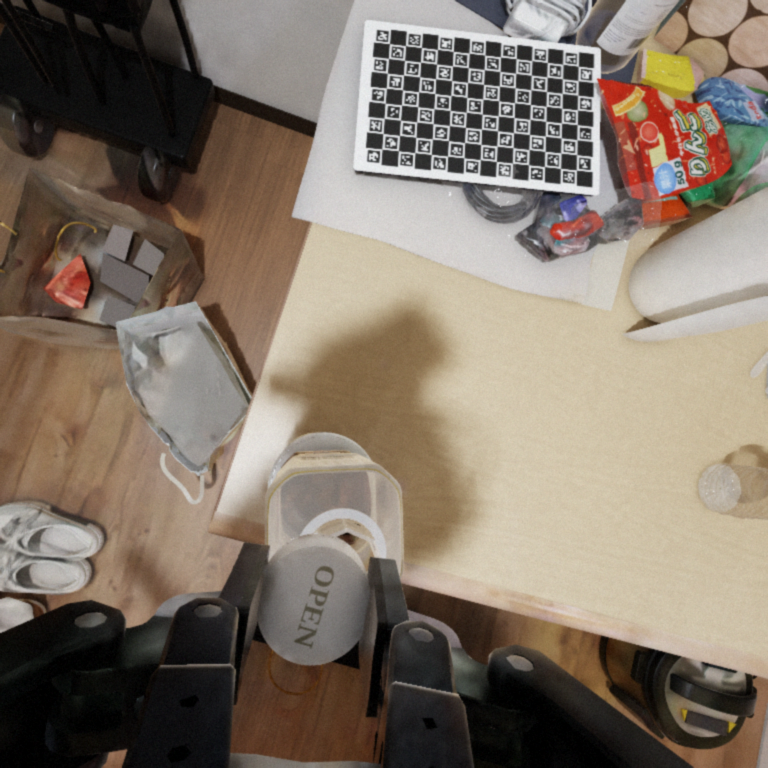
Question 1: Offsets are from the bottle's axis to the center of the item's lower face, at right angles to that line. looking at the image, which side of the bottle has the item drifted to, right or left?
left
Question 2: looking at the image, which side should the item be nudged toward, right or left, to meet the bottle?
right
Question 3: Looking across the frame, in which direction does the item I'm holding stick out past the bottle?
To the left.
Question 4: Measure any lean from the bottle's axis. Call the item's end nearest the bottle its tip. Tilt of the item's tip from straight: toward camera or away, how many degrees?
Away, 4°
